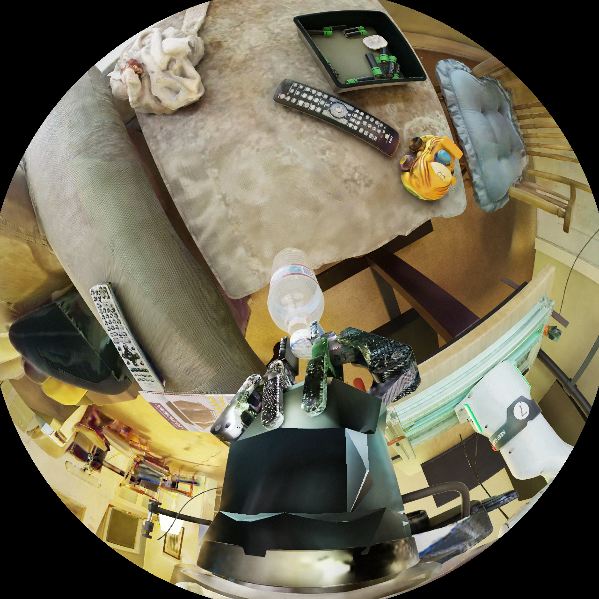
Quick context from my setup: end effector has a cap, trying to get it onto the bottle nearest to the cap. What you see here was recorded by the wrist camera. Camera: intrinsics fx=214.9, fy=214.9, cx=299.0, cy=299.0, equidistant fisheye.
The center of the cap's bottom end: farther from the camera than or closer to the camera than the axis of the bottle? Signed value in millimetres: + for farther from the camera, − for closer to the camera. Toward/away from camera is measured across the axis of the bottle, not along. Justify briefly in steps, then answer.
Leading end at (304, 341), bottle at (299, 330)
Gap along the axis ≈ 11.8 mm
Pushed straight on, it lands at (303, 333)
Its miss has a component of 3.2 px farther from the camera
Scale that way ≈ 0.84 px/mm
Offset = 3.2 / 0.84 = 3.8 mm
So: 3.8
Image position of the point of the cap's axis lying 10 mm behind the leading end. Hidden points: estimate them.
(305, 347)
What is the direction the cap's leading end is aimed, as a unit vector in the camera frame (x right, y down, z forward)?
[-0.02, -0.39, 0.92]
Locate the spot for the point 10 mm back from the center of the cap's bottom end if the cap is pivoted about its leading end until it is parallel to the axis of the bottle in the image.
(306, 348)
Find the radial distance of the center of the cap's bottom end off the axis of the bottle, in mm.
5.2
